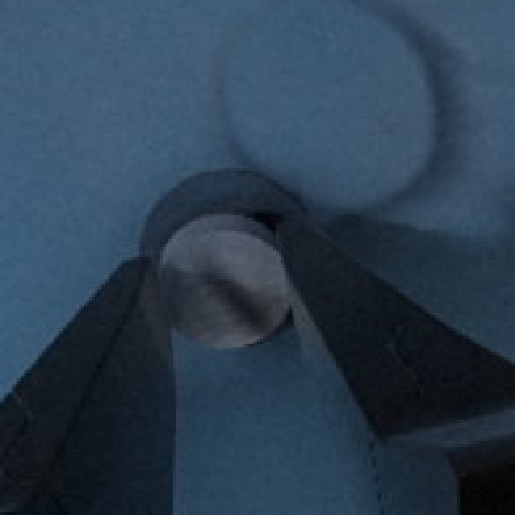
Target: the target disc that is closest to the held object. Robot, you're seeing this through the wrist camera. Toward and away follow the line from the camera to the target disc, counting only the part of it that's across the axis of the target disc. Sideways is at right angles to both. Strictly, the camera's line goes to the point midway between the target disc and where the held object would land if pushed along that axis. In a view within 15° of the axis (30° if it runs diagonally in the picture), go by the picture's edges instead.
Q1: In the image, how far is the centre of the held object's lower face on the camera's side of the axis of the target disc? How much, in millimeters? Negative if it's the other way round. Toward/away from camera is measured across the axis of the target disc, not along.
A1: 0.2

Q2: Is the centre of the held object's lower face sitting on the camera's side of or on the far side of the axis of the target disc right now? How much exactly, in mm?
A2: camera's side, 0.2 mm

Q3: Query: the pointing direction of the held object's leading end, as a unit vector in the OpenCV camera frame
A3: [-0.06, -0.52, 0.85]

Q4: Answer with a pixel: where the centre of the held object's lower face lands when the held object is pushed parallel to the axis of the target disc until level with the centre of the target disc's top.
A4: [230, 262]

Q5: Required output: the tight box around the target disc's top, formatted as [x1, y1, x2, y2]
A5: [139, 170, 320, 347]

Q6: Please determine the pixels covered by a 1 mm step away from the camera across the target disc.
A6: 5.8

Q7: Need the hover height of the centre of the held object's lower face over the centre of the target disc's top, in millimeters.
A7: 5.7 mm

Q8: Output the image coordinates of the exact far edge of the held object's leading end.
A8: [193, 321]

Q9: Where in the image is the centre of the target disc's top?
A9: [228, 262]

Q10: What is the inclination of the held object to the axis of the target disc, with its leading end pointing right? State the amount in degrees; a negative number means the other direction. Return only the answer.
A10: -16

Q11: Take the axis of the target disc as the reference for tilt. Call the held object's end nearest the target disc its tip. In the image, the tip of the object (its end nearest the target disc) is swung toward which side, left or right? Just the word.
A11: left

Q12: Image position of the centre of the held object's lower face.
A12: [223, 273]

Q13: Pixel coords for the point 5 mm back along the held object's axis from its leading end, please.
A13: [224, 289]

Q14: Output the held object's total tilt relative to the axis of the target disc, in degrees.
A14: 16 degrees

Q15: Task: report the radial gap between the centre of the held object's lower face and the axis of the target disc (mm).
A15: 0.4 mm
